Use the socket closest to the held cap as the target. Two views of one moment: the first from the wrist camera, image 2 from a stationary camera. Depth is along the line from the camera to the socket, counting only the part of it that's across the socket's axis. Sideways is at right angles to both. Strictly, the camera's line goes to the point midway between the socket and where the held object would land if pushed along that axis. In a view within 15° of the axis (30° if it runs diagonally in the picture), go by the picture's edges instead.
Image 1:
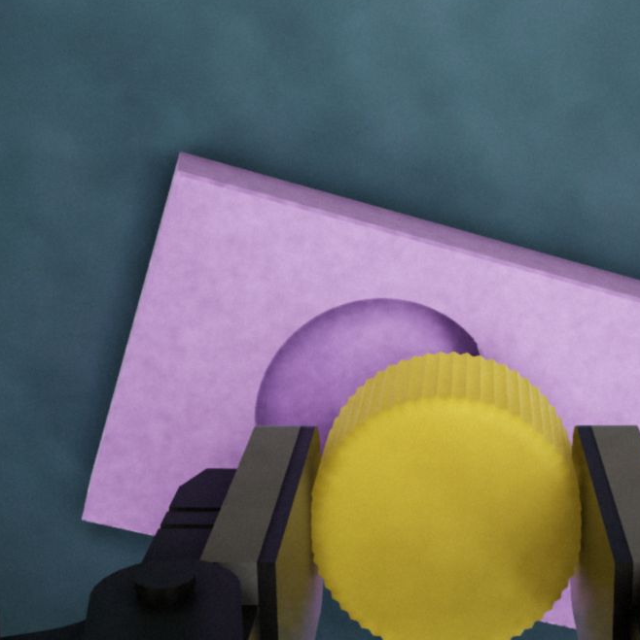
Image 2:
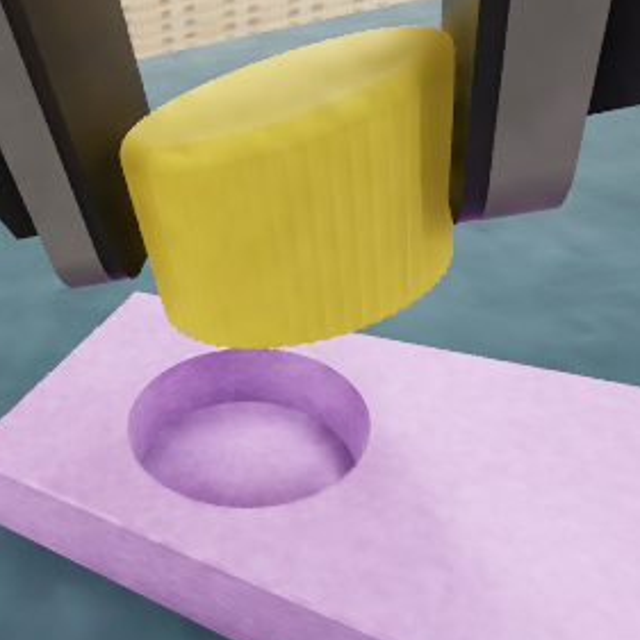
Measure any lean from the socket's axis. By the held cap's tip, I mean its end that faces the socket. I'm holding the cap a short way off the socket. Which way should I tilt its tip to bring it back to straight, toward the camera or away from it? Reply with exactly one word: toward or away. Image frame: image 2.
away
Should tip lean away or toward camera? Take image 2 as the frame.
away
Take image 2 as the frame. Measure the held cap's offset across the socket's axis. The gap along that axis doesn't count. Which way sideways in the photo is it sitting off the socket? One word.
right
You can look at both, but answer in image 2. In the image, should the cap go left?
Yes
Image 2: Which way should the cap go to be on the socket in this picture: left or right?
left
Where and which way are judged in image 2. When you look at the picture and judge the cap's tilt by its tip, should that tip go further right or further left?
The tip should go further left.
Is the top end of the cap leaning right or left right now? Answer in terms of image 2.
Left
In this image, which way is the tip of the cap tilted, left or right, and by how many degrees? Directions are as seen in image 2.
Right, 10 degrees
